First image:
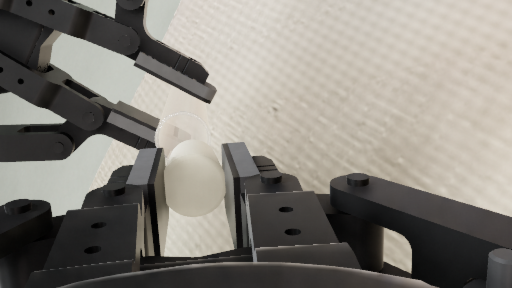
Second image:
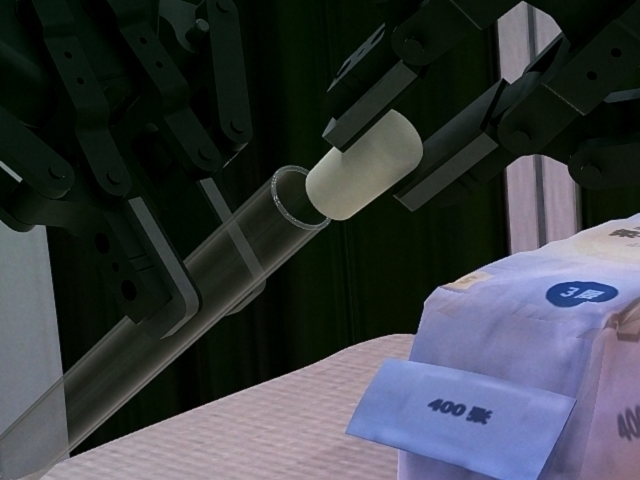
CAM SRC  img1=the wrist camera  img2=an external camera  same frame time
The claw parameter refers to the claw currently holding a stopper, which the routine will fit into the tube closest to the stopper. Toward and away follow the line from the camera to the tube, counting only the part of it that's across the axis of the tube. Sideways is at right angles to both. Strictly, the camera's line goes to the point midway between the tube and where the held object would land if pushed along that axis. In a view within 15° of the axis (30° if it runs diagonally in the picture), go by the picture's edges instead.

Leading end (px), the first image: [193, 161]
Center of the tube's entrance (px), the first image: [183, 139]
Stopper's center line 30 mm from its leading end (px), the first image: [193, 186]
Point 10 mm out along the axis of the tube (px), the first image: [182, 145]
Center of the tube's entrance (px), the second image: [303, 196]
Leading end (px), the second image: [328, 195]
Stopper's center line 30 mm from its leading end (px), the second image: [395, 136]
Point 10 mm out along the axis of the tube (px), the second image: [323, 177]
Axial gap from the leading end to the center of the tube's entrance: 11.2 mm
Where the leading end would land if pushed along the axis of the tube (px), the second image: [305, 216]
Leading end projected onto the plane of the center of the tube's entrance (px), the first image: [193, 153]

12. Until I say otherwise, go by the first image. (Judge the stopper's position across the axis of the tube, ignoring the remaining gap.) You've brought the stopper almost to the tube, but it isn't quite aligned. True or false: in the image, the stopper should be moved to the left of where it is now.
True

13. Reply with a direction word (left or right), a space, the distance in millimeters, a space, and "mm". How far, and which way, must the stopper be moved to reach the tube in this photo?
left 3.5 mm

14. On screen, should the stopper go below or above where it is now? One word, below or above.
above

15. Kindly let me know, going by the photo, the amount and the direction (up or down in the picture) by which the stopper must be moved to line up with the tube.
Up, 5.6 mm

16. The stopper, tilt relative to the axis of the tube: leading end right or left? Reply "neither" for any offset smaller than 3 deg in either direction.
neither

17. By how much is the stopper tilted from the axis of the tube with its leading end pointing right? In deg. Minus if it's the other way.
-1

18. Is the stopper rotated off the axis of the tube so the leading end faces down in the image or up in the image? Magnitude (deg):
Down, 1 deg

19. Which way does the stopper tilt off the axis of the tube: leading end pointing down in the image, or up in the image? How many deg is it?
Down, 1 deg
